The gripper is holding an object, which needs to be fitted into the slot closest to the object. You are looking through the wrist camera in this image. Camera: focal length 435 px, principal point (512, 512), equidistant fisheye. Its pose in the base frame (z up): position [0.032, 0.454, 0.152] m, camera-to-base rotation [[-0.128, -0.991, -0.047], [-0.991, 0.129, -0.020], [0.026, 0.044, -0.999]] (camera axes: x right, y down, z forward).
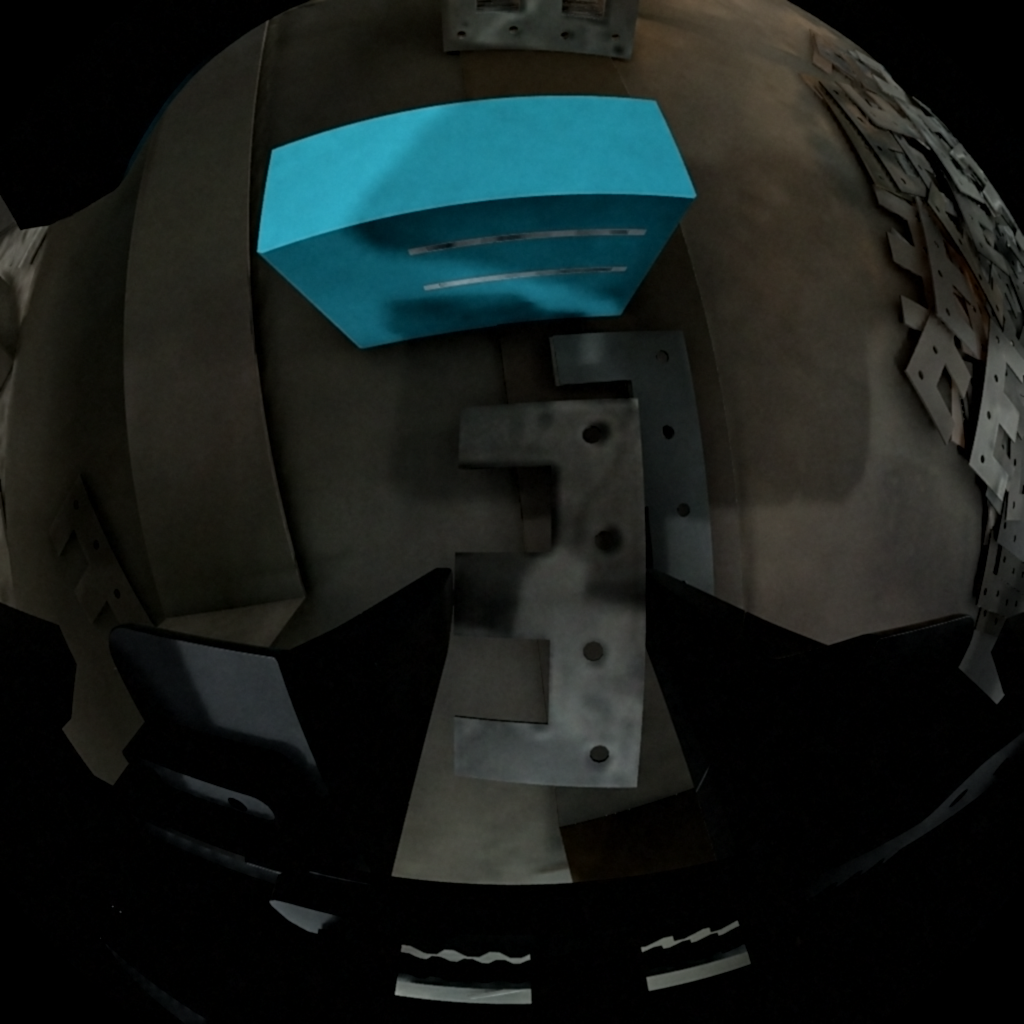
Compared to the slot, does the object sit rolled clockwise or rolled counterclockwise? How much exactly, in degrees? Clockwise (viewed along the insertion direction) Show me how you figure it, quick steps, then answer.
Across its leading end, its midline runs from (461, 408) to (637, 399)
Matched to the slot, that would run from (457, 402) to (634, 406)
So it's rolled about 11° counterclockwise
Final answer: Counterclockwise, 11°

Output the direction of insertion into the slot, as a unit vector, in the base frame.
[1.00, 0.00, 0.00]

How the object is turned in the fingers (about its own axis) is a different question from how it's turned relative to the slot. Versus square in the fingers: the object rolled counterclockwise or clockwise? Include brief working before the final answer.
Across its leading end, its midline runs from (461, 408) to (637, 399)
Square in the fingers, that would run from (457, 401) to (634, 406)
So it's rolled about 12° counterclockwise
Final answer: Counterclockwise

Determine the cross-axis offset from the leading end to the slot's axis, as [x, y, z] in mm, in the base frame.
[0.0, 0.6, 3.0]

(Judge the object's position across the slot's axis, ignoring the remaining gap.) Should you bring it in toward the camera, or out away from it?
In toward the camera

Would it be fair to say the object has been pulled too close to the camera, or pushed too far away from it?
pushed

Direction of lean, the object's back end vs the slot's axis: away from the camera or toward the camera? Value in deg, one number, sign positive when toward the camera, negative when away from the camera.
13

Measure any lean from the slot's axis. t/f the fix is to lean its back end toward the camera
false

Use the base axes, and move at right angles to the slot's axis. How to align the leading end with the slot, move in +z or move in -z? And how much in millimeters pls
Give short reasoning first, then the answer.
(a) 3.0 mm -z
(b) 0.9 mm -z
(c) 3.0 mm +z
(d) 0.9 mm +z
Move right ≈ -0.2 mm, along [0.00, -0.99, 0.13]
Move away from the camera ≈ -3.1 mm, along [0.00, -0.13, -0.99]
z: -0.2 × 0.13 + -3.1 × -0.99 = 3.0 mm
Final answer: c

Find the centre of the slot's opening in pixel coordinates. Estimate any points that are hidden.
(526, 274)

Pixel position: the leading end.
(547, 402)

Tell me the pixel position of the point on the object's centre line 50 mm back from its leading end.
(547, 591)

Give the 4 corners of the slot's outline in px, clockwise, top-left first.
(439, 283), (612, 267), (610, 271), (440, 287)

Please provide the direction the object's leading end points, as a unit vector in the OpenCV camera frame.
[0.01, -0.99, 0.16]

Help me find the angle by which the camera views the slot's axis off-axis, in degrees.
62°

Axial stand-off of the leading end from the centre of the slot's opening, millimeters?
37.8 mm

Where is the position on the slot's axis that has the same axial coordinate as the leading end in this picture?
(546, 400)

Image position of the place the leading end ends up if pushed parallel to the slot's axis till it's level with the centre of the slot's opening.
(528, 279)
